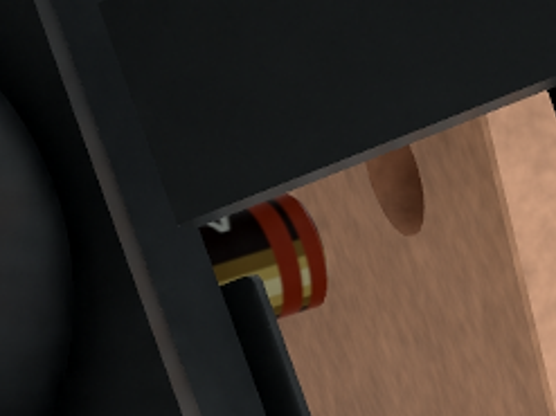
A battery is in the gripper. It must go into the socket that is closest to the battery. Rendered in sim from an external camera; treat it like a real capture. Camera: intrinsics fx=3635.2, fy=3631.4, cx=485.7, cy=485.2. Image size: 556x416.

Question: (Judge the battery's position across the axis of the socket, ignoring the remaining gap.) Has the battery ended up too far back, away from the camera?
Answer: No

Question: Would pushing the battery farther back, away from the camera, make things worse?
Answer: No

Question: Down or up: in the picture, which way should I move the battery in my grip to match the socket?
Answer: up

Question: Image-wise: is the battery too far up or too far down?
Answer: Too far down
